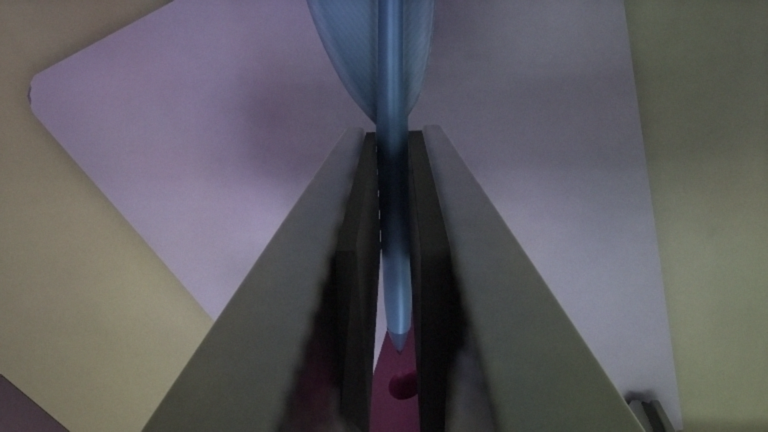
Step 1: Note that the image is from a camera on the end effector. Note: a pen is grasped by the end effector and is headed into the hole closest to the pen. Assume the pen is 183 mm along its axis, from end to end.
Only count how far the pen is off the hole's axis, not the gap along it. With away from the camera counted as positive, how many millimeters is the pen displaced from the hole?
6 mm

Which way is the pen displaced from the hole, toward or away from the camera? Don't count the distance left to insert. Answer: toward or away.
away

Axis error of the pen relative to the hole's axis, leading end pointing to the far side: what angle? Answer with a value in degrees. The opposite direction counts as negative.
-1

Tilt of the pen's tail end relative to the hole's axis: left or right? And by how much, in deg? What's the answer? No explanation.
16° right

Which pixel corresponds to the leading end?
(399, 354)

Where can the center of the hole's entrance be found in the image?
(405, 383)

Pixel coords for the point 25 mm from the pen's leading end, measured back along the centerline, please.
(395, 271)

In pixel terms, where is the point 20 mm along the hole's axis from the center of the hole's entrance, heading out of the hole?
(380, 327)

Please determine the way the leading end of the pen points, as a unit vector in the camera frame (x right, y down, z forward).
[0.06, 0.91, 0.41]

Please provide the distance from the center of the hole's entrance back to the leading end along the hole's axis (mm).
3

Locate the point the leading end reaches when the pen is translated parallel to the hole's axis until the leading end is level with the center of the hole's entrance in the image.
(403, 363)

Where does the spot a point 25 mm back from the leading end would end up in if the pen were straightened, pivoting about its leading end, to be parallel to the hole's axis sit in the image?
(367, 281)
